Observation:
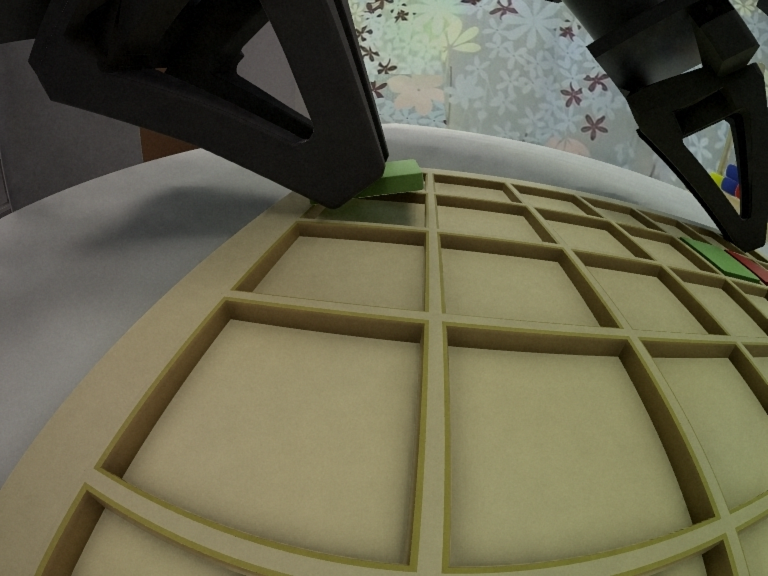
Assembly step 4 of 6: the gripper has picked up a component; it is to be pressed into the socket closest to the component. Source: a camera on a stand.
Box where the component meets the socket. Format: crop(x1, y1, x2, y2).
crop(280, 80, 500, 300)
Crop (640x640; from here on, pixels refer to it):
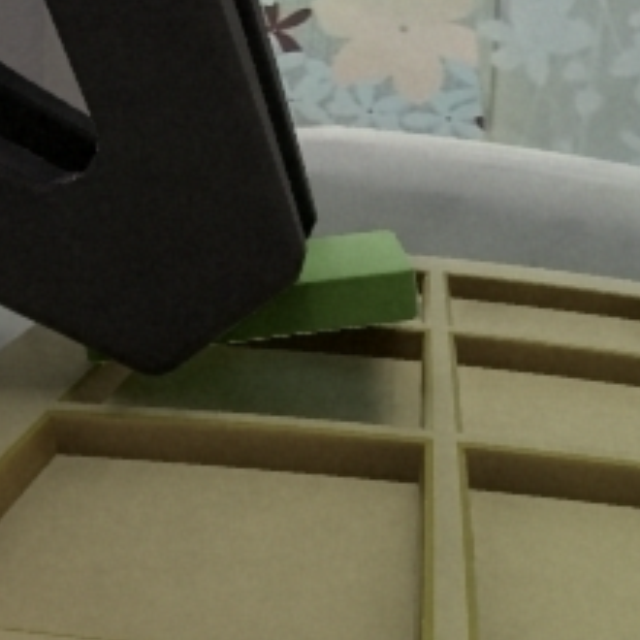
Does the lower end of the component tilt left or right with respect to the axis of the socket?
right
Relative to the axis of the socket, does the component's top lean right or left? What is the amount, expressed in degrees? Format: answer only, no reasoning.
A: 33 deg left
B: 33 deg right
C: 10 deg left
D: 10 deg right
C
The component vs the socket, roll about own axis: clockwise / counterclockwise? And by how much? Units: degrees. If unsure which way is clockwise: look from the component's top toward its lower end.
counterclockwise, 5 deg
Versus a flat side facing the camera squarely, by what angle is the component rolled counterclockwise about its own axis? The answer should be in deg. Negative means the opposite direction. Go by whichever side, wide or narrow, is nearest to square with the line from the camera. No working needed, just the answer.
-5
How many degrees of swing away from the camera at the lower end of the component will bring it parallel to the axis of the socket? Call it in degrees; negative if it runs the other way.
3
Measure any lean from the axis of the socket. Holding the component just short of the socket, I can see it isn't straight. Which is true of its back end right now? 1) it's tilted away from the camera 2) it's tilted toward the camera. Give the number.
1
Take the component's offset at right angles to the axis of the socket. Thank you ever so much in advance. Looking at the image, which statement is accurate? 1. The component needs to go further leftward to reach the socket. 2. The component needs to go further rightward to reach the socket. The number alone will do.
2
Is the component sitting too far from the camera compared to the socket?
Yes
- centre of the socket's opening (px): (268, 357)
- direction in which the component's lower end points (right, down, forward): [0.13, 0.87, 0.47]
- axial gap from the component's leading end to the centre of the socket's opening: 3 mm
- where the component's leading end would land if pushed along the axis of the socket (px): (259, 346)
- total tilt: 11 deg
